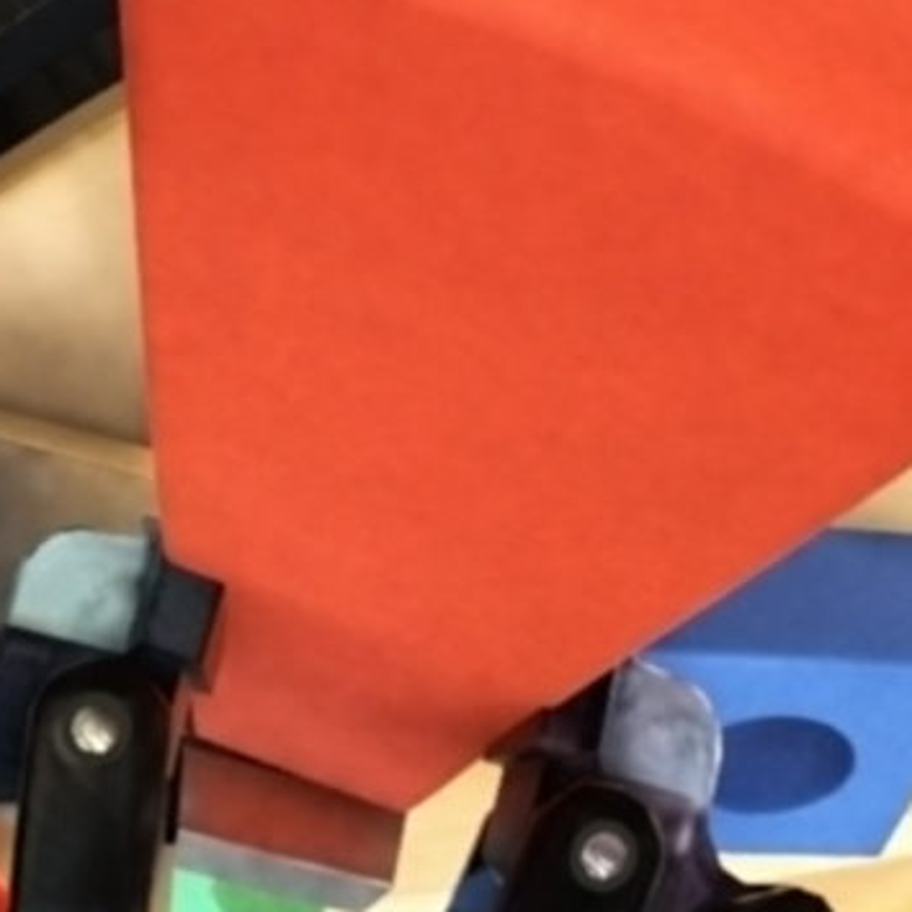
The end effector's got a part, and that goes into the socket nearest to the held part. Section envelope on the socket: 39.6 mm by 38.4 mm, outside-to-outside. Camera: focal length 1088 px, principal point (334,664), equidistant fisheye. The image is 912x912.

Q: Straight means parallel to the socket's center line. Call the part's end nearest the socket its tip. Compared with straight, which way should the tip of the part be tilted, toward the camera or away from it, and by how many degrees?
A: Toward the camera, 12°
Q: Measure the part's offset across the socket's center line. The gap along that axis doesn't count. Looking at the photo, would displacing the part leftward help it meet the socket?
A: Yes
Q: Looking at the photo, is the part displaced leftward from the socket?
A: No
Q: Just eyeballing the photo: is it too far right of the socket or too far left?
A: It's too far right.
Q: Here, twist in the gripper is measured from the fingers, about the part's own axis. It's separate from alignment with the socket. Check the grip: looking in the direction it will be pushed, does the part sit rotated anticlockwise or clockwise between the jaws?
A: It sits rotated clockwise between the jaws.
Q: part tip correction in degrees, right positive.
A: -2
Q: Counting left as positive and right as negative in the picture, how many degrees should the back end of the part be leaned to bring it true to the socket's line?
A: -2°
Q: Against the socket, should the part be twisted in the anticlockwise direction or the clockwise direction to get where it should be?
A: anticlockwise
